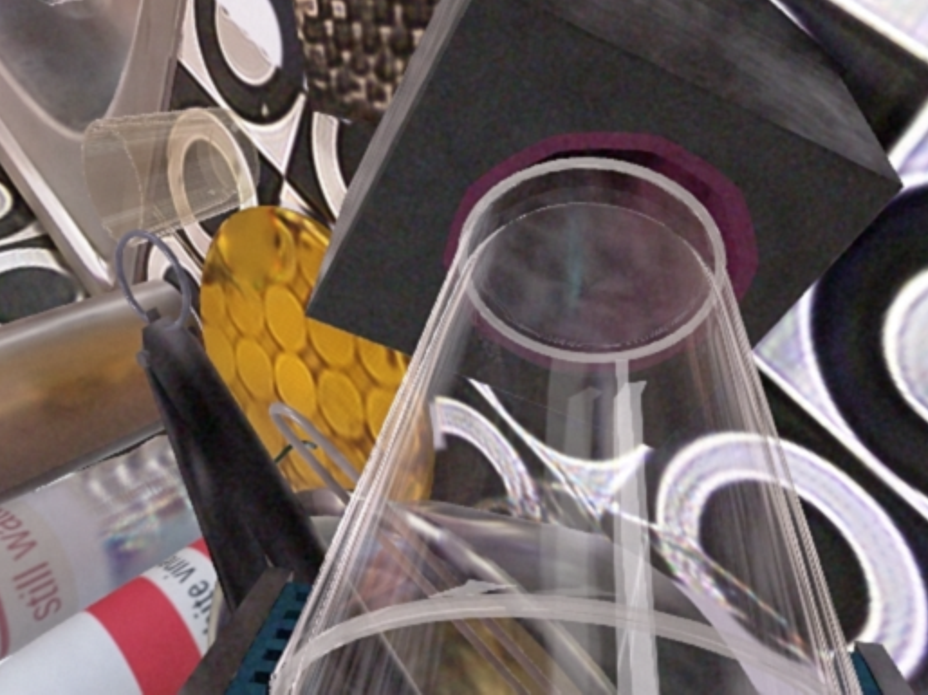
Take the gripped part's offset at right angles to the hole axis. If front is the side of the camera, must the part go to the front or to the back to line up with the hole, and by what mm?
To the back, 10.7 mm.

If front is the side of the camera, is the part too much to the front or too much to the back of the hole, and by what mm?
Too much to the front, 10.7 mm.

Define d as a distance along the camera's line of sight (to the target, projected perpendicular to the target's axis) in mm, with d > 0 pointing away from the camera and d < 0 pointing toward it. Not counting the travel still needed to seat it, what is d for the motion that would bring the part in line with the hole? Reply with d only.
10.7

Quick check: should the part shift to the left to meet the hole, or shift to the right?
It should shift to the right.

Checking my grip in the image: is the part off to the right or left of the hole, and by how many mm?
Left, 2.1 mm

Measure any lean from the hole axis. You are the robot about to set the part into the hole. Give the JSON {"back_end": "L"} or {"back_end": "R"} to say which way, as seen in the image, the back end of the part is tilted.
{"back_end": "L"}

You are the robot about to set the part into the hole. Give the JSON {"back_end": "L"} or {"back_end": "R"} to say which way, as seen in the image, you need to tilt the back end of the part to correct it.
{"back_end": "R"}
